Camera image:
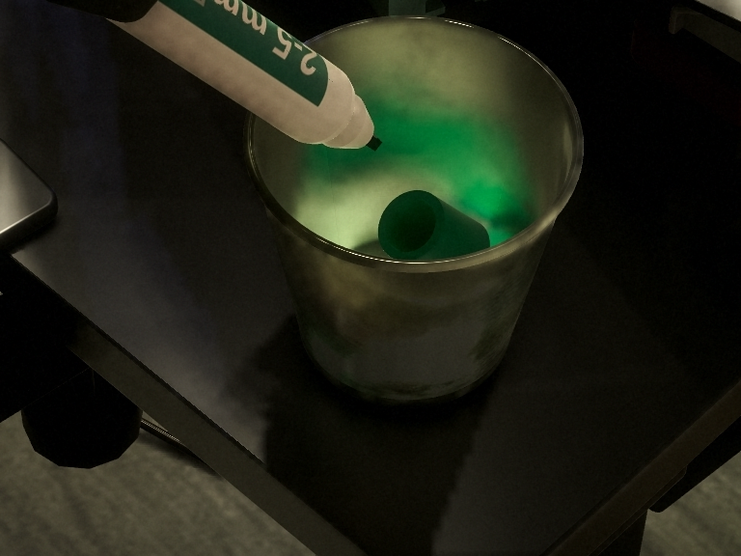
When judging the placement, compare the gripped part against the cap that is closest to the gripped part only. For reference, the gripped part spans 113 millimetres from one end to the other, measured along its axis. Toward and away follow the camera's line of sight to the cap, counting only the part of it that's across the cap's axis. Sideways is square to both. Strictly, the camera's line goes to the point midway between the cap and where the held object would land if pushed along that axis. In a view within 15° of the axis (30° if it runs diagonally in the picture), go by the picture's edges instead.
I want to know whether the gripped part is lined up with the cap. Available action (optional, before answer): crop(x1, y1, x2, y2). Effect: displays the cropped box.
crop(280, 30, 590, 340)
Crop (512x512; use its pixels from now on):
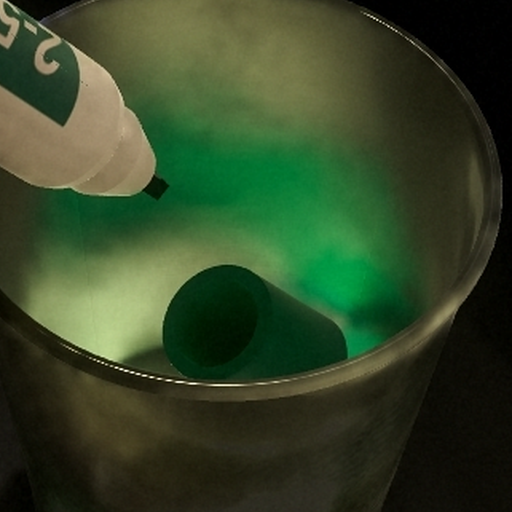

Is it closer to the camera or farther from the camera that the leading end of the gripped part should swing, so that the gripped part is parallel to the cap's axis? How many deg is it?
Farther, 4°

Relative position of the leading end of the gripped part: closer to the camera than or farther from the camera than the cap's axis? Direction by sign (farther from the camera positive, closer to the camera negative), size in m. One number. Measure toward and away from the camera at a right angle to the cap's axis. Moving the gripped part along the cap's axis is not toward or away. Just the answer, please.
-0.0010

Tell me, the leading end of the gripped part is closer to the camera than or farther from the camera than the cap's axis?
Closer
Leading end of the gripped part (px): (157, 186)
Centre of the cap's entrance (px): (215, 322)
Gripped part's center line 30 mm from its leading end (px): (22, 95)
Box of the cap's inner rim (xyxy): [174, 278, 257, 367]
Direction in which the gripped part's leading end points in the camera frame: [0.54, 0.32, 0.78]
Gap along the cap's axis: 0.0290 m
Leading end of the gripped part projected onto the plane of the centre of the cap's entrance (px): (264, 265)
